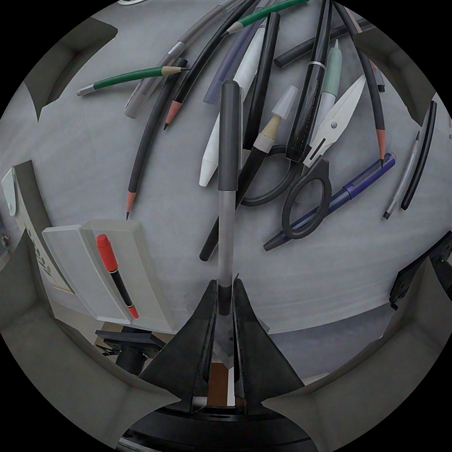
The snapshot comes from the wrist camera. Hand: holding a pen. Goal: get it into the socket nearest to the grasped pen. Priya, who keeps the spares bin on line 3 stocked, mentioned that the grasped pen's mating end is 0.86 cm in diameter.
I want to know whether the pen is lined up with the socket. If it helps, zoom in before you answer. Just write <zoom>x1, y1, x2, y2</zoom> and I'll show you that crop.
<zoom>180, 260, 280, 360</zoom>
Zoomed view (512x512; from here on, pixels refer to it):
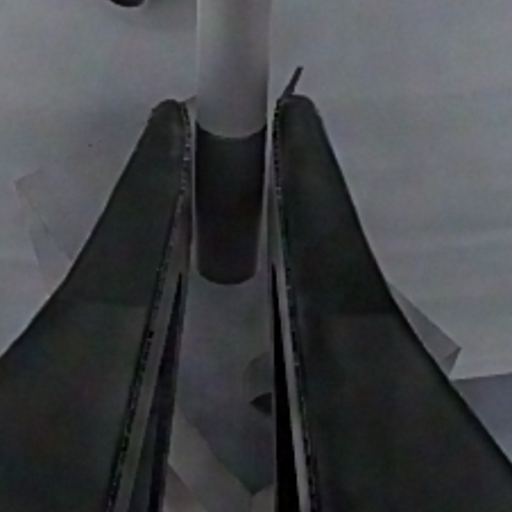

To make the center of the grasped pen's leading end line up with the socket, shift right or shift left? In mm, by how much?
right, 7.9 mm

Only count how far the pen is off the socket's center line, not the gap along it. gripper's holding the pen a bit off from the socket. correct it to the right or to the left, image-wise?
to the right

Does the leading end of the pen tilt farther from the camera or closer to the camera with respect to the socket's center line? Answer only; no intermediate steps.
closer

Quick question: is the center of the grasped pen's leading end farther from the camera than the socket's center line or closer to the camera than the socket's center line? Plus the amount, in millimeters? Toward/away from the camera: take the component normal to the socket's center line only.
farther, 7.9 mm

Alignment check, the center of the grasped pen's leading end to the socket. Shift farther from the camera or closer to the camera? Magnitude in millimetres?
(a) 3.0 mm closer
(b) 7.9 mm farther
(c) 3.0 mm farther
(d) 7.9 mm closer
d
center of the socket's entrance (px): (281, 382)
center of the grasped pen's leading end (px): (227, 264)
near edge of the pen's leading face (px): (225, 286)
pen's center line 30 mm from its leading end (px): (232, 73)
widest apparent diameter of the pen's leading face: 65 px
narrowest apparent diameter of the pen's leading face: 42 px
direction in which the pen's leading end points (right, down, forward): [-0.02, 0.97, 0.25]
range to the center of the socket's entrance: 13.4 cm
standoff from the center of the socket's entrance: 20.7 mm
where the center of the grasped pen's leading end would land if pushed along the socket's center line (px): (228, 335)
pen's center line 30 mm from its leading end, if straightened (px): (225, 116)
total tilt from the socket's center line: 15°
